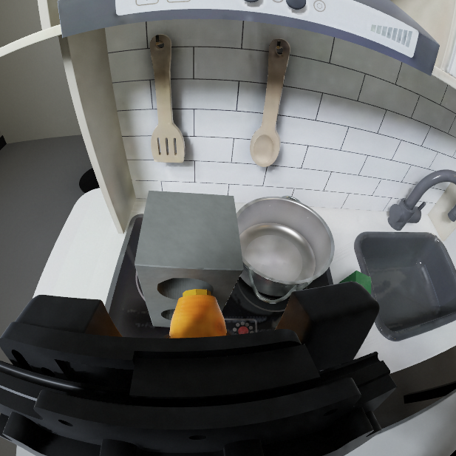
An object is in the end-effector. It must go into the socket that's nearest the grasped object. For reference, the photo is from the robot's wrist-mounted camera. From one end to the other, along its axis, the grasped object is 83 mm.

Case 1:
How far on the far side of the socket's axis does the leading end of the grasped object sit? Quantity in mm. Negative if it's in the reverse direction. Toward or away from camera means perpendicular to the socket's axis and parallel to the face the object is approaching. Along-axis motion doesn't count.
-0.7
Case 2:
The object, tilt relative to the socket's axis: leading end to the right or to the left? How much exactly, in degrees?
1.7 deg left
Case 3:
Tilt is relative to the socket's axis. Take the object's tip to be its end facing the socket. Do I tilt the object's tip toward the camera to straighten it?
No.
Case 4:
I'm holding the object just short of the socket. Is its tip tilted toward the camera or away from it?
Toward the camera.
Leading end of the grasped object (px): (196, 292)
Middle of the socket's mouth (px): (185, 290)
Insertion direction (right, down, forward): [-0.02, -0.73, 0.68]
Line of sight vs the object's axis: 75.1 deg
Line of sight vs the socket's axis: 66.2 deg
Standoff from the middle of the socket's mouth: 1.7 mm
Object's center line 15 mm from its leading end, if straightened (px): (196, 313)
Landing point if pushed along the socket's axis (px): (196, 290)
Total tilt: 8.7 deg
